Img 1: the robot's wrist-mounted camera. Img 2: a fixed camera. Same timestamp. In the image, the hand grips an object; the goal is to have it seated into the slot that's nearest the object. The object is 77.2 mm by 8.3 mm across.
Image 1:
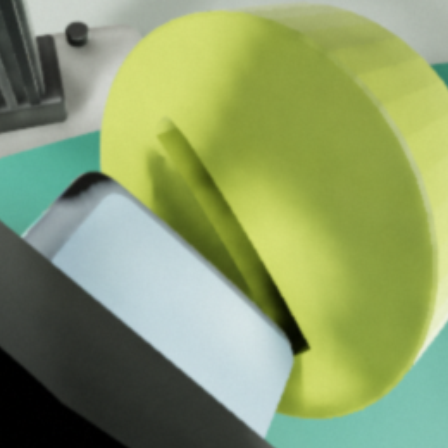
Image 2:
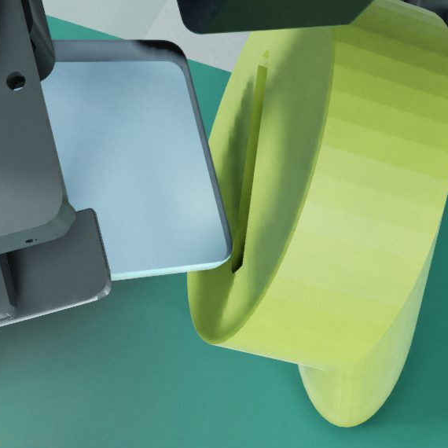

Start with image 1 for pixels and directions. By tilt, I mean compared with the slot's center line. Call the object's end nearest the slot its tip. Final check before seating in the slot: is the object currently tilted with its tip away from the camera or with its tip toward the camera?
It is tilted with its tip 10° away from the camera.
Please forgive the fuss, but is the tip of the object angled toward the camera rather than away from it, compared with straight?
No
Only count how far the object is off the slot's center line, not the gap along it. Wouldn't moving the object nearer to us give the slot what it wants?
Yes
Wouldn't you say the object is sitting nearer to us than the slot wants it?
No
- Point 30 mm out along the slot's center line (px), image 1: [155, 276]
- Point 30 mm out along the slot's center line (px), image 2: [164, 133]
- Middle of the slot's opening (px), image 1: [232, 234]
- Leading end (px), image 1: [196, 259]
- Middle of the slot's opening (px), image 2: [250, 158]
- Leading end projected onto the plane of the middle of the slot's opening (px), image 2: [249, 163]
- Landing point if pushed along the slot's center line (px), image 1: [231, 239]
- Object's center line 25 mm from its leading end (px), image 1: [158, 324]
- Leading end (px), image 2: [206, 151]
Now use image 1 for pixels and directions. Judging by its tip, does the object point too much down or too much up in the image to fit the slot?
up
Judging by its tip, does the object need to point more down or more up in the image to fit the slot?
down
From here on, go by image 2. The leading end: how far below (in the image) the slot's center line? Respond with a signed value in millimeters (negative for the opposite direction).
2
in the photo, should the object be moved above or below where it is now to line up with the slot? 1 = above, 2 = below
1
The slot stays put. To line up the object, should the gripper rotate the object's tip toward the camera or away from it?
Rotate the tip 18° toward the camera.
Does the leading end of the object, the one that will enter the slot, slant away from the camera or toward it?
away
